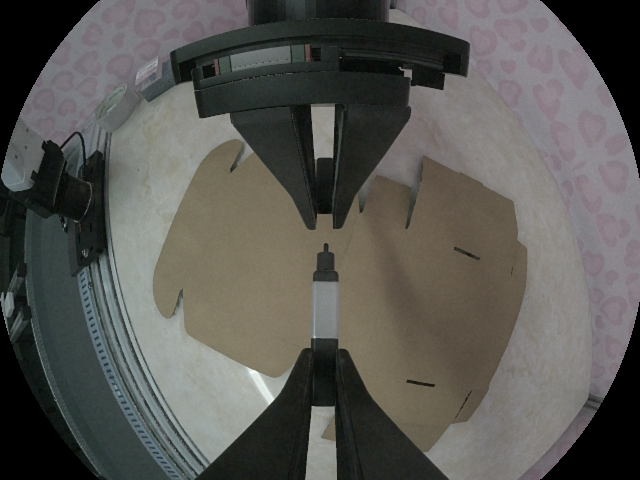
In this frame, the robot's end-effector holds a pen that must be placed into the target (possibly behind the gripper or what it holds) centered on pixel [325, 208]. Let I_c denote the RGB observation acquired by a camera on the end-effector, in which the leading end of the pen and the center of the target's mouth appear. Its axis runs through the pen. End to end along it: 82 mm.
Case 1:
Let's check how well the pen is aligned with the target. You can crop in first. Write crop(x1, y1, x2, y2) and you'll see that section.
crop(250, 180, 390, 320)
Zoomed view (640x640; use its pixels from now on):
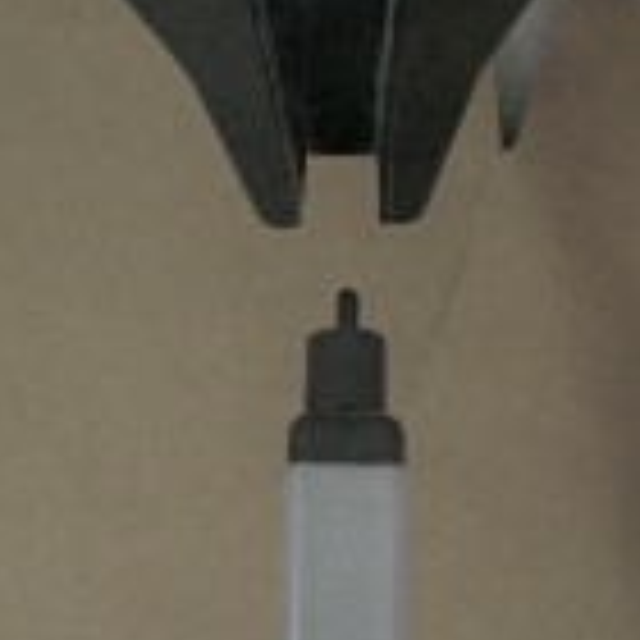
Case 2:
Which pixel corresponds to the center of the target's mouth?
(342, 129)
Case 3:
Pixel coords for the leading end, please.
(347, 288)
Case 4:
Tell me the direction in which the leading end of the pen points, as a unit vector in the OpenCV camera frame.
[0.02, -0.90, 0.44]
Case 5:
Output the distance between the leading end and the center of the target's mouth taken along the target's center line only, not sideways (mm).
28
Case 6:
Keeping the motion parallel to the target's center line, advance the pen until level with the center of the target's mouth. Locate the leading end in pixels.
(349, 99)
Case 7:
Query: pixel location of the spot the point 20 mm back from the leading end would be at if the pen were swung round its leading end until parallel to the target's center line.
(346, 452)
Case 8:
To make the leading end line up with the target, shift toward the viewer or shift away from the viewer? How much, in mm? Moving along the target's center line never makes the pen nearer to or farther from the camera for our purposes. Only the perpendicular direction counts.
7 mm away
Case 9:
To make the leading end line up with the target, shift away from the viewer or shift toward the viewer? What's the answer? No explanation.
Away
